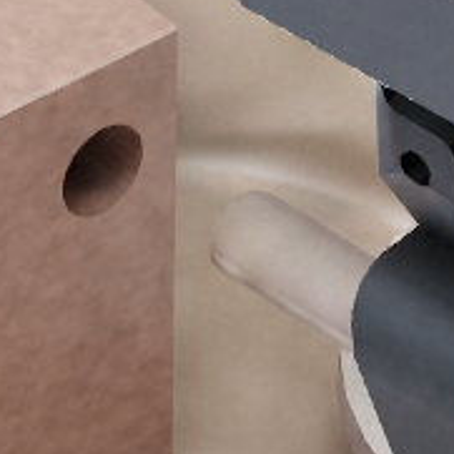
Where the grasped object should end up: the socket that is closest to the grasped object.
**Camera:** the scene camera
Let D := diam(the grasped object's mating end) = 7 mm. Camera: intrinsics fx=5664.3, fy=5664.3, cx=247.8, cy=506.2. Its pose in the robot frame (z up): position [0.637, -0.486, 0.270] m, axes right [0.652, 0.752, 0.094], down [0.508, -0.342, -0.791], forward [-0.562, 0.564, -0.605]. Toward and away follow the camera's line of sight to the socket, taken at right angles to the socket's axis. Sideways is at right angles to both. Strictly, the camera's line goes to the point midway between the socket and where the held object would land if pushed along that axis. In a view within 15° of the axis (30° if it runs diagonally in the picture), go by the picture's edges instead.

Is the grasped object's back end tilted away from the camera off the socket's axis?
Yes
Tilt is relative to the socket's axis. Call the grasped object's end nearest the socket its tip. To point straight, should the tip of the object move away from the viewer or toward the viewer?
away
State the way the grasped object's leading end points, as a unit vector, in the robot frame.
[-0.99, -0.12, 0.03]
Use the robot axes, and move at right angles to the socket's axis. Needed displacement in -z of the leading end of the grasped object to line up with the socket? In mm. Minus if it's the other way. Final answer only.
-4.0
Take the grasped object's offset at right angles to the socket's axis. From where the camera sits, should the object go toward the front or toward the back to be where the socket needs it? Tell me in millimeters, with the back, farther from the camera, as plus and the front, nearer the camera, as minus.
-8.2 mm
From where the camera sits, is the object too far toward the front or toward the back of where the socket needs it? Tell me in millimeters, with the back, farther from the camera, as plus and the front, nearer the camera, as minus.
+8.2 mm
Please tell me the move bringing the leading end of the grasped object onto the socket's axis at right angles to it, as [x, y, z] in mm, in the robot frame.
[0.0, -7.7, 4.0]
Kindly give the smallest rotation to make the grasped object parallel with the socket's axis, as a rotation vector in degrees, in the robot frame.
[0, -2, -7]
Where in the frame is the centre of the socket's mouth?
(102, 170)
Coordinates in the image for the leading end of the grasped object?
(239, 228)
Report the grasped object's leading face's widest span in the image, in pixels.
93 px
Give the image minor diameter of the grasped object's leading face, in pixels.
46 px
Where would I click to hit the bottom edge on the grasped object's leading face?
(213, 268)
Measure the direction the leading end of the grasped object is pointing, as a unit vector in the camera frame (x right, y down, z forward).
[-0.74, -0.48, 0.47]
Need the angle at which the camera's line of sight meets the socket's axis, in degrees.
53°
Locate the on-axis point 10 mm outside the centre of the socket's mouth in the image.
(190, 236)
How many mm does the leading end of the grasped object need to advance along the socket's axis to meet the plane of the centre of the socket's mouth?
7.1 mm
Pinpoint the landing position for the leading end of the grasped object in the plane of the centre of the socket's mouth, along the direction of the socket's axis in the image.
(177, 182)
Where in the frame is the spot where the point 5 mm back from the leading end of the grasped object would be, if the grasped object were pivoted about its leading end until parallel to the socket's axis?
(283, 261)
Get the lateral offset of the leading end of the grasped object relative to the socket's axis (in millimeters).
8.6 mm
